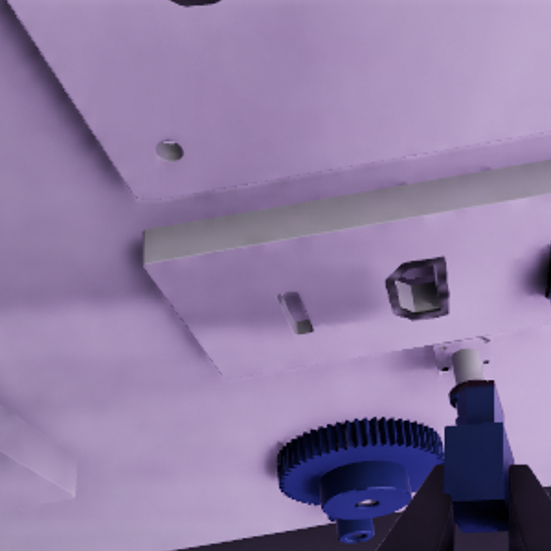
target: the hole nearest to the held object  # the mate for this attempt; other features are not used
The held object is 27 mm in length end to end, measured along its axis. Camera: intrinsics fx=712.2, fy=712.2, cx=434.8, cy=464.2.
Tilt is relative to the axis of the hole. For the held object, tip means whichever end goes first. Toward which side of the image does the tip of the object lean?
Right
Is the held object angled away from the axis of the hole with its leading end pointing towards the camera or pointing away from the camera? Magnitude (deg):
1 degree away
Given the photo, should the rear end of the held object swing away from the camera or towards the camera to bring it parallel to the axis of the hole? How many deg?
1 degree away
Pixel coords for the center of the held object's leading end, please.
(481, 399)
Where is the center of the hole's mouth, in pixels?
(418, 292)
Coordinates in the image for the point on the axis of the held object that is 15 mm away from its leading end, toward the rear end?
(481, 463)
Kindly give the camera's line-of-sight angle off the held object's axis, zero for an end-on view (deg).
63
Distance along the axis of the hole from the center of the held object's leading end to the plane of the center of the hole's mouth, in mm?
30.2 mm
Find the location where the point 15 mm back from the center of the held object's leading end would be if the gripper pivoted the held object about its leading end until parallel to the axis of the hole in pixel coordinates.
(494, 463)
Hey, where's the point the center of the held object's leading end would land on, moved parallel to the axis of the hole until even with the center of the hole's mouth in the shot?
(458, 284)
